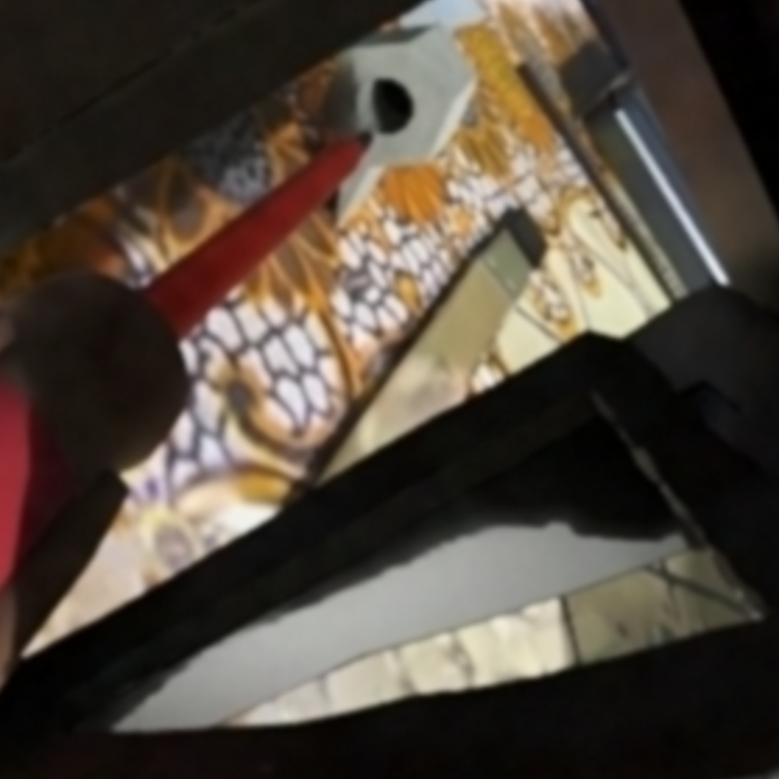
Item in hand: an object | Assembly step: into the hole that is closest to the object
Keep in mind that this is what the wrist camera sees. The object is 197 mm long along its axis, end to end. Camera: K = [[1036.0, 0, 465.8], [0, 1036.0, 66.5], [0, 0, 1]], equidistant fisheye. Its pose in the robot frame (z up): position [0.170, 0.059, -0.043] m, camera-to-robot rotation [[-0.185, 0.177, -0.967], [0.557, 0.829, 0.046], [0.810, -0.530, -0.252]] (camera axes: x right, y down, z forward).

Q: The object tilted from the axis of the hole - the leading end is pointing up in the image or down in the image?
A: Down
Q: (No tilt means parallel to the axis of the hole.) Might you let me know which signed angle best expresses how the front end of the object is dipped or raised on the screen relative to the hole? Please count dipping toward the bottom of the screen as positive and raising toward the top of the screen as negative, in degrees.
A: +3°
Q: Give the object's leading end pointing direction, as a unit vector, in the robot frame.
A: [-1.00, 0.03, -0.04]
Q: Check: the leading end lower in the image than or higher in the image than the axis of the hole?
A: Lower
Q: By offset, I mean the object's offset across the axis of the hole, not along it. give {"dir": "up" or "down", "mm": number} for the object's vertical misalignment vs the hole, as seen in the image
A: {"dir": "down", "mm": 6}
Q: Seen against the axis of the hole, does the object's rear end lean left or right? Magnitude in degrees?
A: 1° right
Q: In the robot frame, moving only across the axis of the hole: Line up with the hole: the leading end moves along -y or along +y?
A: -y
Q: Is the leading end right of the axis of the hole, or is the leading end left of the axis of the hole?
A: Left
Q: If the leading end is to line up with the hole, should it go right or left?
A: Right
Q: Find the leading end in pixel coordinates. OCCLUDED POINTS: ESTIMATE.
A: (370, 135)
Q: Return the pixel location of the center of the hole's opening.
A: (385, 106)
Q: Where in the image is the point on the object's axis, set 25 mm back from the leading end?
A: (333, 163)
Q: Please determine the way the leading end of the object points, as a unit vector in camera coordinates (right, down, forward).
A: [0.17, -0.13, 0.98]
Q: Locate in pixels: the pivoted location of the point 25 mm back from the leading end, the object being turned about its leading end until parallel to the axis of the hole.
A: (331, 169)
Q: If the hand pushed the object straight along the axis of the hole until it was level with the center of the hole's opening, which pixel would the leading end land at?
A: (372, 133)
